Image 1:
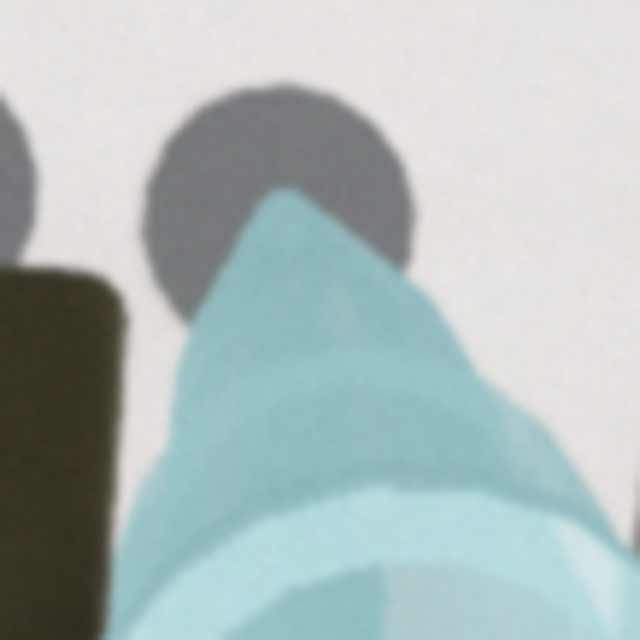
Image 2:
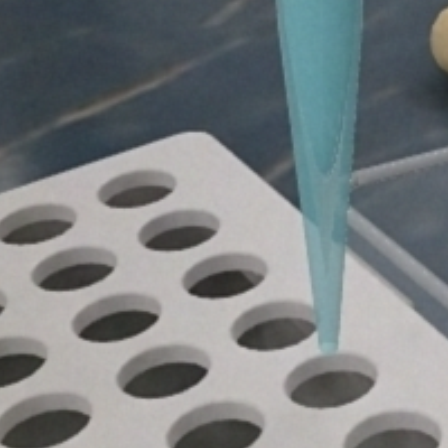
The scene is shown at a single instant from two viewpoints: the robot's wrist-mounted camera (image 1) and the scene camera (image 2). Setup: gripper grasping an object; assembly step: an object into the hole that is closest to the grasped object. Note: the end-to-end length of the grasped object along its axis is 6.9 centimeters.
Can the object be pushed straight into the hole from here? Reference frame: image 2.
Not yet. Swing the object's rear end 6° left and 4° away from the camera, pivoting on its leading end. Then push it straight in.
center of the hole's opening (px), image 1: (276, 222)
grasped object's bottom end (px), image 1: (284, 219)
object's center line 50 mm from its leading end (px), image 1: (356, 555)
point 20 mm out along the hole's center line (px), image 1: (252, 225)
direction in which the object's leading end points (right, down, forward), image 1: [-0.03, -0.04, 1.00]
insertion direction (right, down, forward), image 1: [0.02, 0.08, 1.00]
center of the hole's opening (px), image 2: (330, 379)
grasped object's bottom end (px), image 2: (328, 347)
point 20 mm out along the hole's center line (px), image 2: (298, 176)
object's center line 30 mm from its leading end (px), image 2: (320, 34)
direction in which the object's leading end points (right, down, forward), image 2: [-0.08, 0.84, 0.53]
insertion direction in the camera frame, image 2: [0.03, 0.87, 0.49]
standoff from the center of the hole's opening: 0.31 cm
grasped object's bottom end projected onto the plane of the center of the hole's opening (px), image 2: (333, 376)
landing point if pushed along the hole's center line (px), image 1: (287, 219)
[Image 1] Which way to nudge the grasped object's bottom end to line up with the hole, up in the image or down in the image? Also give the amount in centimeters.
down, 0.01 cm
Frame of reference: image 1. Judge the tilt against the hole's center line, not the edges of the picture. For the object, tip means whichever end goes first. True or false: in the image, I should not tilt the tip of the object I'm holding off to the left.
True
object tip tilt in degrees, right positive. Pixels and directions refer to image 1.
-3
